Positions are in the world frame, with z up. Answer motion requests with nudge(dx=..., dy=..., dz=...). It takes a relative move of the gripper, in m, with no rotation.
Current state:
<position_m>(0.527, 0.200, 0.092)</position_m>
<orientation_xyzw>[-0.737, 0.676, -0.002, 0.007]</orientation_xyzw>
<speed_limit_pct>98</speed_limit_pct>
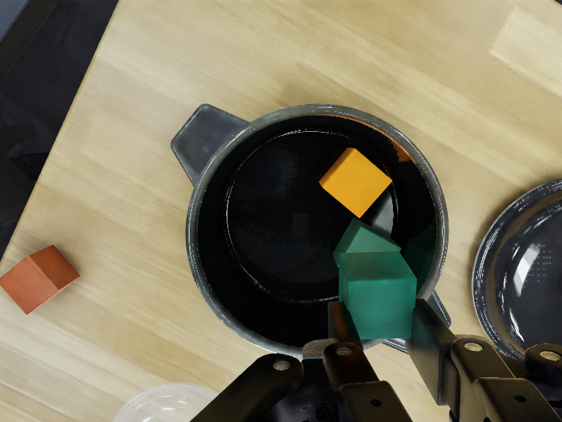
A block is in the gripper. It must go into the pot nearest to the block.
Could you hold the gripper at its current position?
nudge(dx=0.000, dy=0.000, dz=0.000)
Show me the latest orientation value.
[-0.737, 0.676, -0.002, 0.007]
